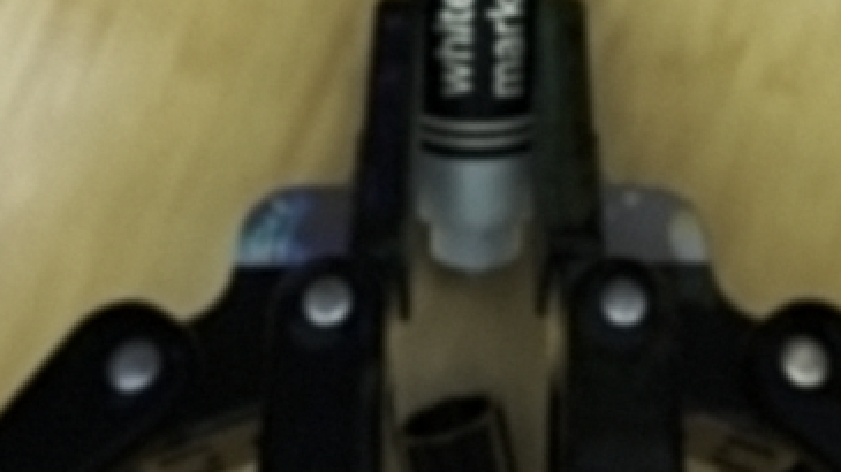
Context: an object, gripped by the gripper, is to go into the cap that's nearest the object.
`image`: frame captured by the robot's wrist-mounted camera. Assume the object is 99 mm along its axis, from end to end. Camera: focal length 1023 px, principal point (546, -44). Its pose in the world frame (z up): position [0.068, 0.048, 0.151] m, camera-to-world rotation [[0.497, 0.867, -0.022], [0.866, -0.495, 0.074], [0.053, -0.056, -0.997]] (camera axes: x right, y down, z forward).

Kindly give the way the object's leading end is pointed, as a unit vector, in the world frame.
[0.84, -0.50, -0.20]

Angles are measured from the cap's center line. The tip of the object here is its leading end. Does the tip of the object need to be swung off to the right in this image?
Yes.

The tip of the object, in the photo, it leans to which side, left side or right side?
left

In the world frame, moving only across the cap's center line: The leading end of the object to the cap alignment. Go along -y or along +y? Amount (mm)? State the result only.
-y, 8.5 mm

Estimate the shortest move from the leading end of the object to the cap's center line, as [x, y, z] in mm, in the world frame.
[-2.4, -8.5, 0.4]

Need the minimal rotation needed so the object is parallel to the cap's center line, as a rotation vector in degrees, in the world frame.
[-3, -11, 14]

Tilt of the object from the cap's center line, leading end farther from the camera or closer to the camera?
Farther

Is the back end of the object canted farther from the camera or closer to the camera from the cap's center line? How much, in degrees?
Closer, 13°

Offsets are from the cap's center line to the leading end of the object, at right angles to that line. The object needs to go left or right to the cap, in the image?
Left

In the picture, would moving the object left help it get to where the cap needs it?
Yes
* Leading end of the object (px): (475, 276)
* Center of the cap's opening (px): (446, 416)
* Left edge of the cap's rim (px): (401, 431)
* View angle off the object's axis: 64°
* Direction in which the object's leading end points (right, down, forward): [-0.02, 0.99, 0.15]
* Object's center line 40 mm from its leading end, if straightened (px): (410, 13)
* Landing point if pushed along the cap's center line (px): (505, 399)
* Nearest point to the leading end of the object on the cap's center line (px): (416, 293)
